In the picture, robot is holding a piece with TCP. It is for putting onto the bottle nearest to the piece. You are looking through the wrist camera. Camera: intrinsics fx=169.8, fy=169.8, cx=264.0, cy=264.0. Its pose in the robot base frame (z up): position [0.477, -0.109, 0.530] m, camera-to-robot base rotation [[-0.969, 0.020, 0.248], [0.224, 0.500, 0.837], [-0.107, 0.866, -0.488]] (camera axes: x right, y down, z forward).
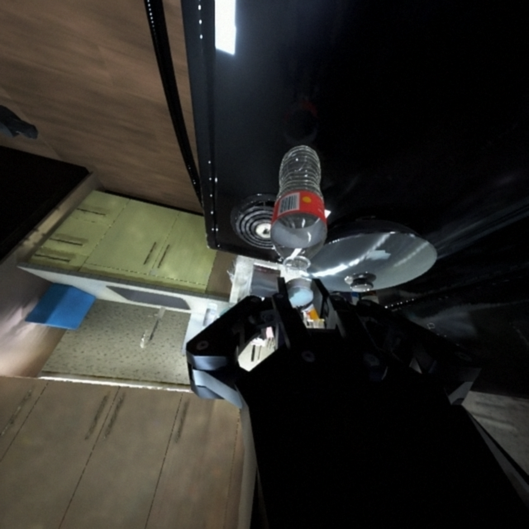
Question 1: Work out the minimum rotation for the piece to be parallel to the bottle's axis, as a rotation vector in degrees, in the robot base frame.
[-20, 10, 0]

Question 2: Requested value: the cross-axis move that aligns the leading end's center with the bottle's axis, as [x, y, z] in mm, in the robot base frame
[1.9, 2.4, 0.0]

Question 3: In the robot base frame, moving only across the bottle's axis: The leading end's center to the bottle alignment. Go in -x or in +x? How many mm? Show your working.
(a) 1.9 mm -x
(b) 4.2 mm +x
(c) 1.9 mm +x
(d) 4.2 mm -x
Move right ≈ -1.7 mm, along [-1.00, 0.07, 0.00]
Move away from the camera ≈ 2.5 mm, along [0.07, 1.00, 0.00]
x: -1.7 × -1.0 + 2.5 × 0.07 = 1.9 mm
Answer: c

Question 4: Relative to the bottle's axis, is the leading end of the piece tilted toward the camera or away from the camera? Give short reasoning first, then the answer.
If it were straight, the piece would be seen about 68° from end-on
It's seen about 47° from end-on
Its back end leans 68 - 47 = 21° toward the camera, so its leading end points away from the camera
Answer: Away

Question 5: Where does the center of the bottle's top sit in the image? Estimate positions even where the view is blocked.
(296, 272)

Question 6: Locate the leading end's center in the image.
(297, 288)

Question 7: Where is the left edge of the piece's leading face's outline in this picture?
(282, 289)

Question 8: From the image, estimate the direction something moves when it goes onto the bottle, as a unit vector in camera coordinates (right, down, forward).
[0.11, -0.87, 0.49]

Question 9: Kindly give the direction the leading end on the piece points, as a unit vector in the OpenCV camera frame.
[0.02, -0.63, 0.78]

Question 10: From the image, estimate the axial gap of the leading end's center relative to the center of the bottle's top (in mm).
18.7 mm

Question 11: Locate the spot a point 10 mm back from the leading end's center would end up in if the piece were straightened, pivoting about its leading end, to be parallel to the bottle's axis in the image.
(297, 298)

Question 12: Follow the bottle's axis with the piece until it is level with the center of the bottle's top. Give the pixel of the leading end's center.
(297, 271)
